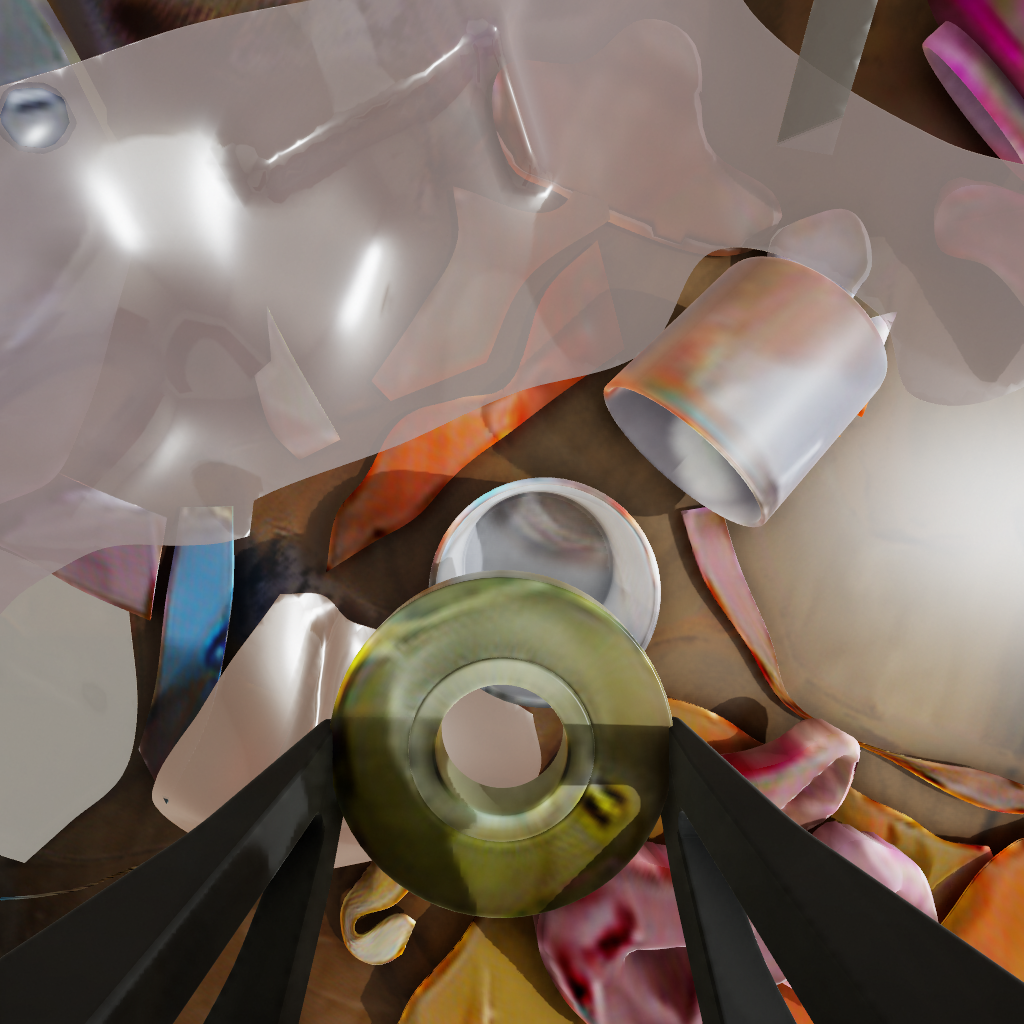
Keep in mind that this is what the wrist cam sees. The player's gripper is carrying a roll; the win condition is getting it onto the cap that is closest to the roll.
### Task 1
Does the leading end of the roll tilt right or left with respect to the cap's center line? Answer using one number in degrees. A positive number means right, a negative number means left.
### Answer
0

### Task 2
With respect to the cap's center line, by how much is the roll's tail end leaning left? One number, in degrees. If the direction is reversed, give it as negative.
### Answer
0

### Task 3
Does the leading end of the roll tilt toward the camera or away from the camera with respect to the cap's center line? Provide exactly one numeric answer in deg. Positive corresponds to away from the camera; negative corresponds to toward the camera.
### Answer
0

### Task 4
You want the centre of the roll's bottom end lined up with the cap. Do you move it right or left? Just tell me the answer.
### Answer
Right

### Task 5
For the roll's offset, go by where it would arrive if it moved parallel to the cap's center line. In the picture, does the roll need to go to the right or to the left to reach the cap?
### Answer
It needs to go to the right.

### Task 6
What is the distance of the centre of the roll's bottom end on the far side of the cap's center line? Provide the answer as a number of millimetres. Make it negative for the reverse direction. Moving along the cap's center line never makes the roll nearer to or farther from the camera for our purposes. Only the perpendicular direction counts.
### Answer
23.3

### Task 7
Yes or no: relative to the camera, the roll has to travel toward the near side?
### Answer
Yes
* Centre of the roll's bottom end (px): (502, 727)
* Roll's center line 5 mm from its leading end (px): (502, 738)
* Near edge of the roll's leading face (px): (494, 569)
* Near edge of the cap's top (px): (539, 476)
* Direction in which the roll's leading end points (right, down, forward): [0.00, -0.04, 1.00]

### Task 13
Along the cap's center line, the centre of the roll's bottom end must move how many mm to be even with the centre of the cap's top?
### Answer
Can't tell exactly from nearly end-on: roughly 0 to 6 mm. A look from the side would help.
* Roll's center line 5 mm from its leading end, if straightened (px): (501, 739)
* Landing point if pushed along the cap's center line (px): (502, 718)
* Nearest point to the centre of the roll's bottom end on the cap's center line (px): (545, 598)
